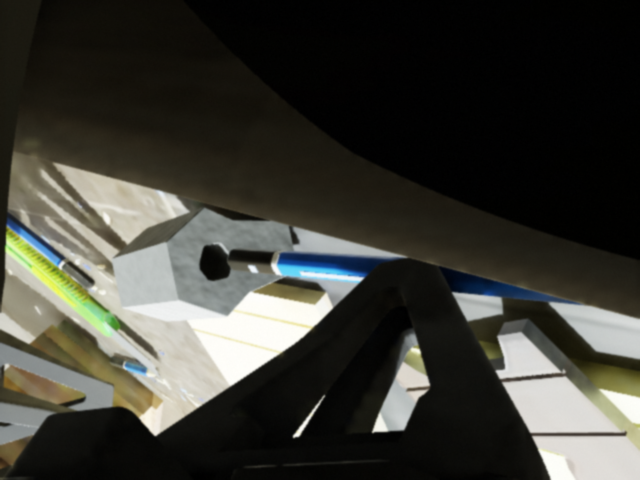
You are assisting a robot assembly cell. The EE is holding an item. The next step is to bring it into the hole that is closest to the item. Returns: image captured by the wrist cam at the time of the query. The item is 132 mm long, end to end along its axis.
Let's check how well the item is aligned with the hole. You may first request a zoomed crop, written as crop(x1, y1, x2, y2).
crop(150, 190, 280, 320)
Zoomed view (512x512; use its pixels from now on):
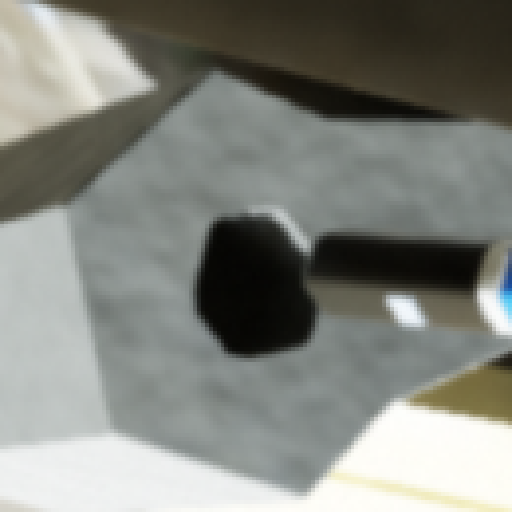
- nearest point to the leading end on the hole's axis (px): [313, 272]
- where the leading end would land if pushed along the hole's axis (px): [276, 282]
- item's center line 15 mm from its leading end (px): [446, 280]
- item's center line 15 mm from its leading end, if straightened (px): [425, 250]

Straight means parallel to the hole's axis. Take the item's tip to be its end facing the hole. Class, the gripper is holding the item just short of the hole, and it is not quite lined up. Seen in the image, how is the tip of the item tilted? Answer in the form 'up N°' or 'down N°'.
up 10°

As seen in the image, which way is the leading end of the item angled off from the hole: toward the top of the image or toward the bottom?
top

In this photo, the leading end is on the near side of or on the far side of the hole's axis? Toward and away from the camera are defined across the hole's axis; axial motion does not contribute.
far side

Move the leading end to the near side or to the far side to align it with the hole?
near side
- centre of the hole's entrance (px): [260, 283]
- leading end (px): [329, 271]

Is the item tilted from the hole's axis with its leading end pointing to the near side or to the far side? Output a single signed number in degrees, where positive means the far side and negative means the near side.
-6

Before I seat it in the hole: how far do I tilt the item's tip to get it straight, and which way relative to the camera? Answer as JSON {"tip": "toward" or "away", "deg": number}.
{"tip": "away", "deg": 6}
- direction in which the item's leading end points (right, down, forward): [-0.73, -0.03, 0.68]
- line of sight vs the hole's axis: 30°
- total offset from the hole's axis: 1.7 mm
